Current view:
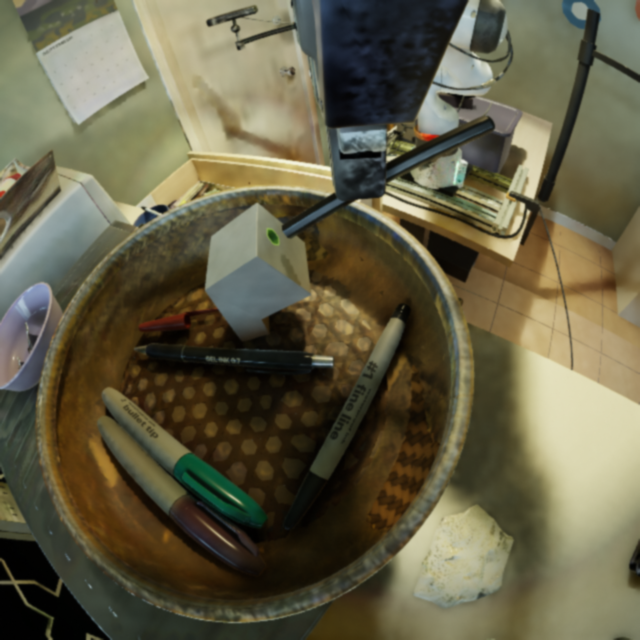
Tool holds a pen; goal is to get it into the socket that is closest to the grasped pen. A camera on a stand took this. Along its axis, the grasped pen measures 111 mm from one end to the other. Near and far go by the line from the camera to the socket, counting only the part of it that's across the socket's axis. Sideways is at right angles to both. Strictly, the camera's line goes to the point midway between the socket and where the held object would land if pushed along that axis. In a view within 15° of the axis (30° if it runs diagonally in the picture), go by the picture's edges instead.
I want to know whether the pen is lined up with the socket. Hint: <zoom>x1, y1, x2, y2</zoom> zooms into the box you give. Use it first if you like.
<zoom>250, 190, 350, 290</zoom>
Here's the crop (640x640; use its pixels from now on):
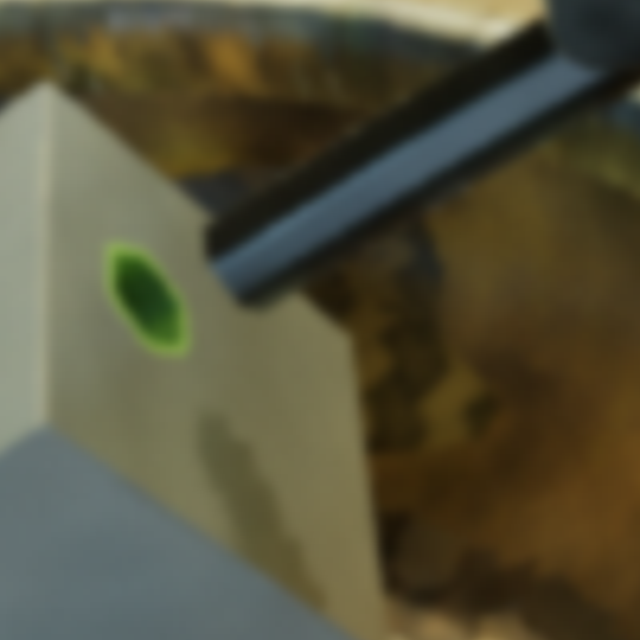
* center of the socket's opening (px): [148, 299]
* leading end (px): [235, 268]
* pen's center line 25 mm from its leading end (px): [505, 102]
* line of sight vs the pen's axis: 67°
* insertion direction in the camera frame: [-0.82, 0.36, 0.44]
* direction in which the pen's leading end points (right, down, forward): [-0.82, 0.38, 0.43]
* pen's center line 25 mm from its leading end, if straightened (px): [507, 109]
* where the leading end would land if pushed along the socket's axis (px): [156, 316]
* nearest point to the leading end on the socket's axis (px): [227, 250]
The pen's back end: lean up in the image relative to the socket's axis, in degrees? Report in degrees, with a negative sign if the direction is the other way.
1
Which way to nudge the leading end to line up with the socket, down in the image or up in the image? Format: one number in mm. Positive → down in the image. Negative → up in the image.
-1.5
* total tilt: 2°
